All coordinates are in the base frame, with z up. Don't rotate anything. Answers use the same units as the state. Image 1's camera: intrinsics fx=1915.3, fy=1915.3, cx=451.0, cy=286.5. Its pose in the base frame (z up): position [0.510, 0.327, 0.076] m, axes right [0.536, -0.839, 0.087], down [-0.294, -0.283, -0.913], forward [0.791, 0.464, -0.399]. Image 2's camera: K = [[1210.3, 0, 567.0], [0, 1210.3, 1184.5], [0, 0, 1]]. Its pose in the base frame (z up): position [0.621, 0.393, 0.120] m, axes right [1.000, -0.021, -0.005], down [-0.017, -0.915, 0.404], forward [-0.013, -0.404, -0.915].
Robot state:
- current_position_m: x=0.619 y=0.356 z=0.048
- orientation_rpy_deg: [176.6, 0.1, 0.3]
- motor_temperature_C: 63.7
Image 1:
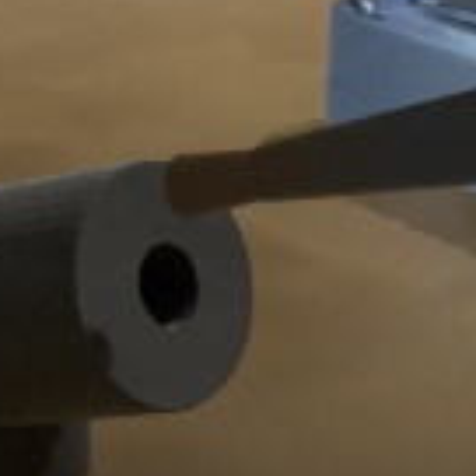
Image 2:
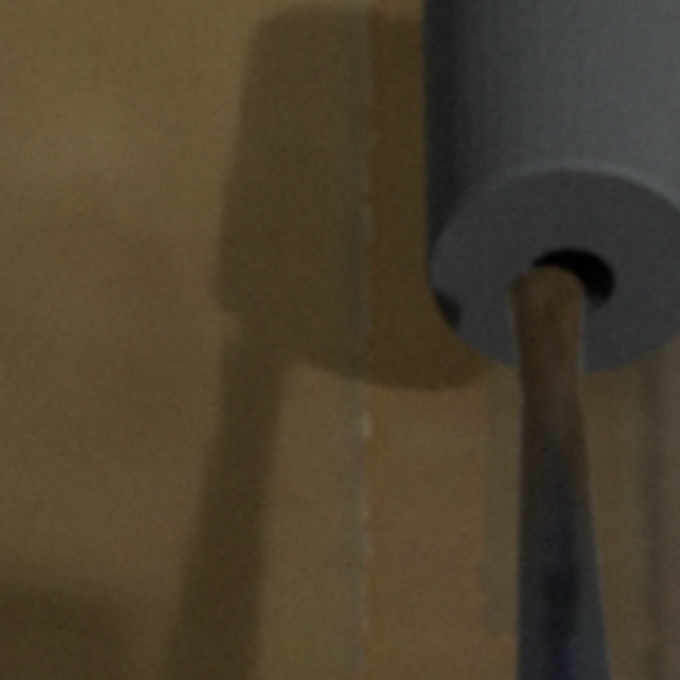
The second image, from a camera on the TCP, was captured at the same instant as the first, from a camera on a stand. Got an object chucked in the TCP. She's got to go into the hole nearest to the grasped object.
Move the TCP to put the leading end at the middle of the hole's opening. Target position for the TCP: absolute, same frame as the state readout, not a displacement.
x=0.621 y=0.359 z=0.038
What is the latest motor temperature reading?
63.7 C
